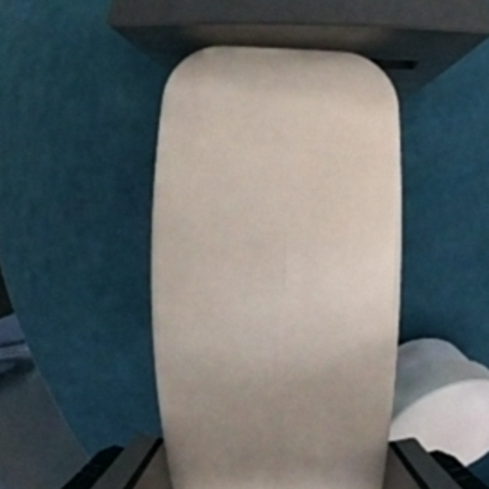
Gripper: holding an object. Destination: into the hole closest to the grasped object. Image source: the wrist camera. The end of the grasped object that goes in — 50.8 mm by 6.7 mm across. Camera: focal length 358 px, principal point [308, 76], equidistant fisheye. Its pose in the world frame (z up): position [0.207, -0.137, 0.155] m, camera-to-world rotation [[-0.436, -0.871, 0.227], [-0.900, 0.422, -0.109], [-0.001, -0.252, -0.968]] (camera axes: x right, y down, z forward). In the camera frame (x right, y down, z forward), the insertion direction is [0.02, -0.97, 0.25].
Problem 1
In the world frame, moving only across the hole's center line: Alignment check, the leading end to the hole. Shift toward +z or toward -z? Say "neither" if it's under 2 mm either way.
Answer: -z
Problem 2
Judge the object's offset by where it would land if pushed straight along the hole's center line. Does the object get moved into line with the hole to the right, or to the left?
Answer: right
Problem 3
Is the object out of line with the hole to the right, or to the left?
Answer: left
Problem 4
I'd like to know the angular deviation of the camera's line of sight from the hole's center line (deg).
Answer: 73°
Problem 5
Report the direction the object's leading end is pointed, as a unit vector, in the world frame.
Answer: [0.89, -0.45, -0.08]
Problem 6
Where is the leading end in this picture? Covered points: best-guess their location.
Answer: [283, 51]
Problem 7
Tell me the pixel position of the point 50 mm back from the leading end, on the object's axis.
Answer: [276, 285]
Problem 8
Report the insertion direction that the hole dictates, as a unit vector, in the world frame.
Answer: [0.89, -0.45, 0.00]
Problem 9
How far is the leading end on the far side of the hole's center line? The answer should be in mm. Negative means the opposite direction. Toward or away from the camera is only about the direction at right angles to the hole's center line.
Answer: -10
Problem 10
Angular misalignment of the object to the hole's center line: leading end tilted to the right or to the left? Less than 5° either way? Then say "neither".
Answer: neither
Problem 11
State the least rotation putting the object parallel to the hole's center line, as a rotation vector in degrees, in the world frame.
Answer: [-2, -4, 0]
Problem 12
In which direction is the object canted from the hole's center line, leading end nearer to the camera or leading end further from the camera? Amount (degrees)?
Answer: further, 4°
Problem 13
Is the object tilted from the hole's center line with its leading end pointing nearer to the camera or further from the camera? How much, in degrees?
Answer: further, 4°
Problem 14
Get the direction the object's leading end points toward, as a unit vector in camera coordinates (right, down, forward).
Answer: [0.02, -0.95, 0.32]
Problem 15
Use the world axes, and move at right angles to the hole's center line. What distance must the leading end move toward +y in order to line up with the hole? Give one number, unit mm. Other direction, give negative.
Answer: -6
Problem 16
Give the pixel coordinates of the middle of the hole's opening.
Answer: [314, 62]
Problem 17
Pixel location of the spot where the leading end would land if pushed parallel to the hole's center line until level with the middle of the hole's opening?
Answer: [283, 48]
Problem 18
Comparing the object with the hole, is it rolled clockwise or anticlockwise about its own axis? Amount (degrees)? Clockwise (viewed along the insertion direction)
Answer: clockwise, 5°
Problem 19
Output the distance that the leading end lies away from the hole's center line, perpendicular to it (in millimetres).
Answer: 12 mm
